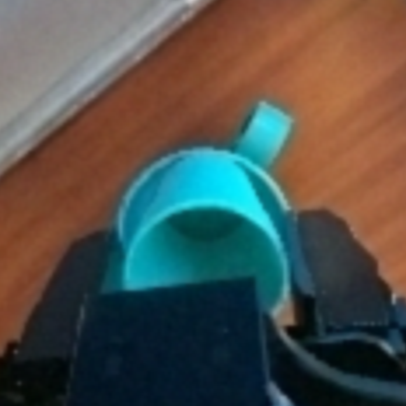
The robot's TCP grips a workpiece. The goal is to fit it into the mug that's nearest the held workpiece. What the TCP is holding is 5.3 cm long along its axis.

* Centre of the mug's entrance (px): (203, 239)
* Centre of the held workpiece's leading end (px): (205, 198)
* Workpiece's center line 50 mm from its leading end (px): (205, 273)
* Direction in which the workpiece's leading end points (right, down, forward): [0.04, -0.44, 0.90]
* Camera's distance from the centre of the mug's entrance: 23.7 cm
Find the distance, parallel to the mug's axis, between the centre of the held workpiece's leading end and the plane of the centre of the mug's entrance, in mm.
Unclear from nearly end-on: roughly 0 to 21 mm. A side view would settle it.
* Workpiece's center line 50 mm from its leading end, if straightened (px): (198, 232)
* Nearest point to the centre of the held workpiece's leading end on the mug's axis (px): (202, 243)
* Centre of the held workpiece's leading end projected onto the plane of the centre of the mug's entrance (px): (206, 195)
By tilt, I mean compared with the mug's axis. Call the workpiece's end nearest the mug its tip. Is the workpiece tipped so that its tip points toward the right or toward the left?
Its tip points toward the left.
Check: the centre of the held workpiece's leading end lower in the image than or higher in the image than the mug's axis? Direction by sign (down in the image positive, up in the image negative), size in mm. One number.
-14.4
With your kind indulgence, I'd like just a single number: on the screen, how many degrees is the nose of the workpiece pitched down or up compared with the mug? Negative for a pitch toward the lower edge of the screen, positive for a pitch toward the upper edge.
+12°
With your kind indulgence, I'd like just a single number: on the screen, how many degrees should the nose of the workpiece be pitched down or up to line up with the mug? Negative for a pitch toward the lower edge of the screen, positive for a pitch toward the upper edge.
-12°
